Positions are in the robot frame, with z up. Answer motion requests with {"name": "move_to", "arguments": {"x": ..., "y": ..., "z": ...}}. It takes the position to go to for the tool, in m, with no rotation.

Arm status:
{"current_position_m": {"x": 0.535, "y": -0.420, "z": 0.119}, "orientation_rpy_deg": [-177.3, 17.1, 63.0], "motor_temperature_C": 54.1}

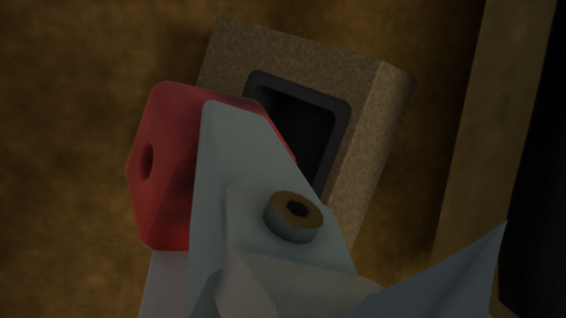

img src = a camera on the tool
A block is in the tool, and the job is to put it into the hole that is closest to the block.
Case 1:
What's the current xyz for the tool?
{"x": 0.535, "y": -0.420, "z": 0.119}
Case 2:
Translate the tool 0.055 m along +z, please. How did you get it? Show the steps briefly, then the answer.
Now at {"x": 0.535, "y": -0.420, "z": 0.119}
Move by {"x": 0.000, "y": 0.000, "z": 0.055}
x: 0.535 + 0.000 = 0.535
y: -0.420 + 0.000 = -0.420
z: 0.119 + 0.055 = 0.174
So: {"name": "move_to", "arguments": {"x": 0.535, "y": -0.420, "z": 0.174}}
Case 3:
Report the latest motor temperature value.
54.1 C
